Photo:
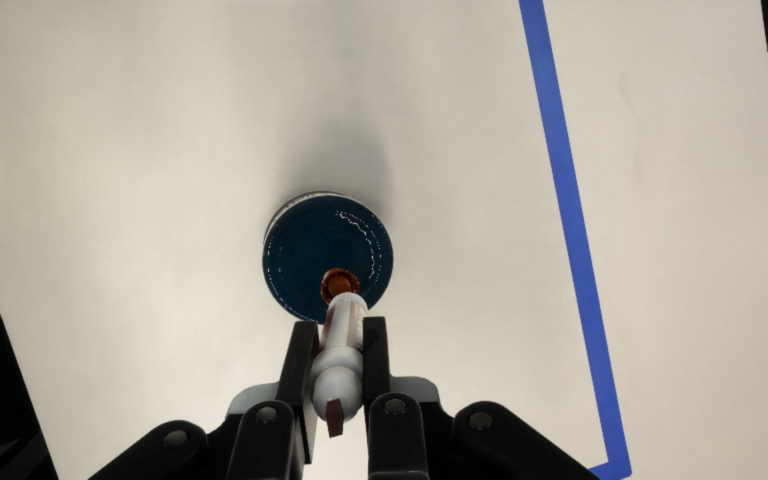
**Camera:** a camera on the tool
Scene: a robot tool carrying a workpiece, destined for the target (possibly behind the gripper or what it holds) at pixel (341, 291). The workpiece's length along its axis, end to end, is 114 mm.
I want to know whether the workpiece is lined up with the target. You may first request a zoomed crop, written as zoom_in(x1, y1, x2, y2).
zoom_in(300, 260, 400, 360)
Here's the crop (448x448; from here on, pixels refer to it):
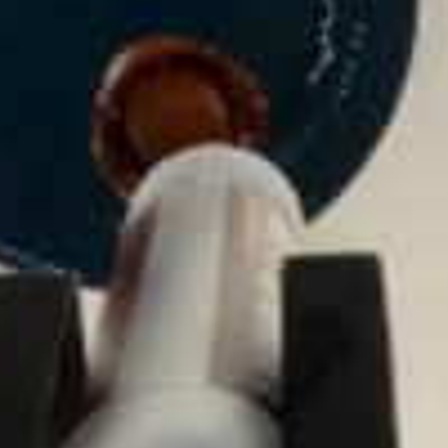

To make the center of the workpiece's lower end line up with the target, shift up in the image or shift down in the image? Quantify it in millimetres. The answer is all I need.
7.3 mm up

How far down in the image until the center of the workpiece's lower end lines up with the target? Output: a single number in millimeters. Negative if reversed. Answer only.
-7.3

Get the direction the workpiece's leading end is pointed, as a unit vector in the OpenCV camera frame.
[-0.04, -0.08, 1.00]

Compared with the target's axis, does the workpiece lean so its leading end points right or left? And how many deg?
8 degrees right

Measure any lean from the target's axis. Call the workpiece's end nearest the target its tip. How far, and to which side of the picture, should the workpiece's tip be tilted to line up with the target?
8° to the left

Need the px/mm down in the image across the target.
9.3

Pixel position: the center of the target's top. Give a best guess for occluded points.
(186, 141)

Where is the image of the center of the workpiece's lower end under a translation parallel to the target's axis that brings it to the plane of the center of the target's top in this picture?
(204, 208)

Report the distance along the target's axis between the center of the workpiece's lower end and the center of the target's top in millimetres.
Can't tell exactly from nearly end-on: probably 1 to 25 mm. A look from the side would settle it.

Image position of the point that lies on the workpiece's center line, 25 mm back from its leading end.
(207, 293)

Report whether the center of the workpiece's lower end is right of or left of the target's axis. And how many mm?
1.9 mm right

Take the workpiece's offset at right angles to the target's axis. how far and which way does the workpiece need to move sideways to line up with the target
1.9 mm left

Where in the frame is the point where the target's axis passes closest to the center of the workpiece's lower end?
(195, 160)
